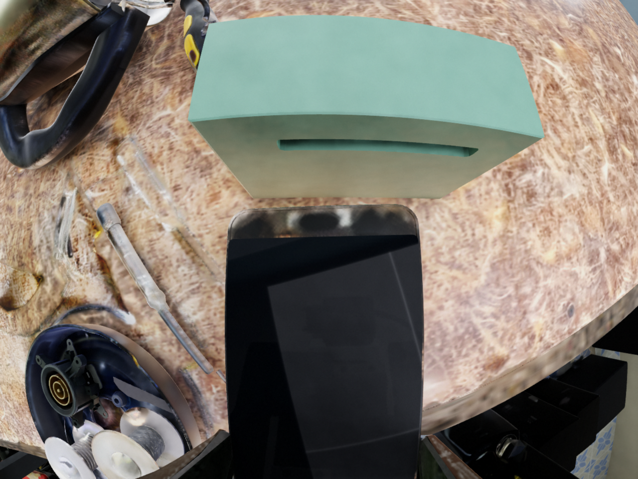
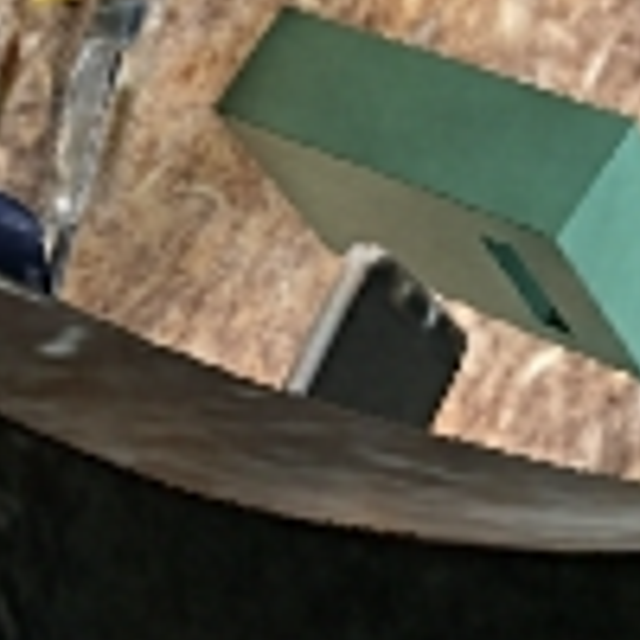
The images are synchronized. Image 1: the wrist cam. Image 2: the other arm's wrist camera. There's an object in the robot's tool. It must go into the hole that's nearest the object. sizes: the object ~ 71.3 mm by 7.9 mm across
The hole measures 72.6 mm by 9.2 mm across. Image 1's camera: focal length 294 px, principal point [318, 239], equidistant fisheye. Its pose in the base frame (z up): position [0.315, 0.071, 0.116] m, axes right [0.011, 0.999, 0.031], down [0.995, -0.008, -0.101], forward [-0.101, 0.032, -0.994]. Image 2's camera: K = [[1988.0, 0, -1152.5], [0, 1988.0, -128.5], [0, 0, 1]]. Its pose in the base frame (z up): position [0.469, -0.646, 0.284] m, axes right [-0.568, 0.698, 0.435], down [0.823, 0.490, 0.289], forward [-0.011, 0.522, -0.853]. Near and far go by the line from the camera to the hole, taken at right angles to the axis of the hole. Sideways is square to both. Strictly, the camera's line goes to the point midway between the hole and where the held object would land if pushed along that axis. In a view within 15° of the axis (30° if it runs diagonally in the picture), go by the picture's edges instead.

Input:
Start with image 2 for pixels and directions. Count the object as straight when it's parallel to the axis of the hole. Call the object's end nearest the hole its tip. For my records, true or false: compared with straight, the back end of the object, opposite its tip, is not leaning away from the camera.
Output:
True

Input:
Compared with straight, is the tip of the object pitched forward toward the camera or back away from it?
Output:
The tip is pitched back away from the camera.

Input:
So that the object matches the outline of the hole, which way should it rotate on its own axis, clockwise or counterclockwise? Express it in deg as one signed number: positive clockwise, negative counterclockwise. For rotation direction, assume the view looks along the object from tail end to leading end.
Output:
6

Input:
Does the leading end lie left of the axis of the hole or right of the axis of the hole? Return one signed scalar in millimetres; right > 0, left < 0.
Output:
-22.2

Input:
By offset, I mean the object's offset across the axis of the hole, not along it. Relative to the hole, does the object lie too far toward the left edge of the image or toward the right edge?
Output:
It lies too far toward the left edge.

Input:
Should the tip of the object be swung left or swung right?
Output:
It should be swung right.
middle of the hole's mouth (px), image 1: [383, 146]
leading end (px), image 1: [321, 207]
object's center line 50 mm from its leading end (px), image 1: [322, 345]
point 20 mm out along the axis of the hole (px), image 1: [387, 202]
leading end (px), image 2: [416, 287]
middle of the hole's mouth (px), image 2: [527, 287]
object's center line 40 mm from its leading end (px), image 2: [359, 400]
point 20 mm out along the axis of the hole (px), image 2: [491, 340]
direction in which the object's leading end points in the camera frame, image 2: [0.52, -0.85, 0.11]
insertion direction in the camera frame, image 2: [0.57, -0.82, 0.01]
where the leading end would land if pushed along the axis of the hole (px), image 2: [450, 237]
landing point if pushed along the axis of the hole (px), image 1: [321, 161]
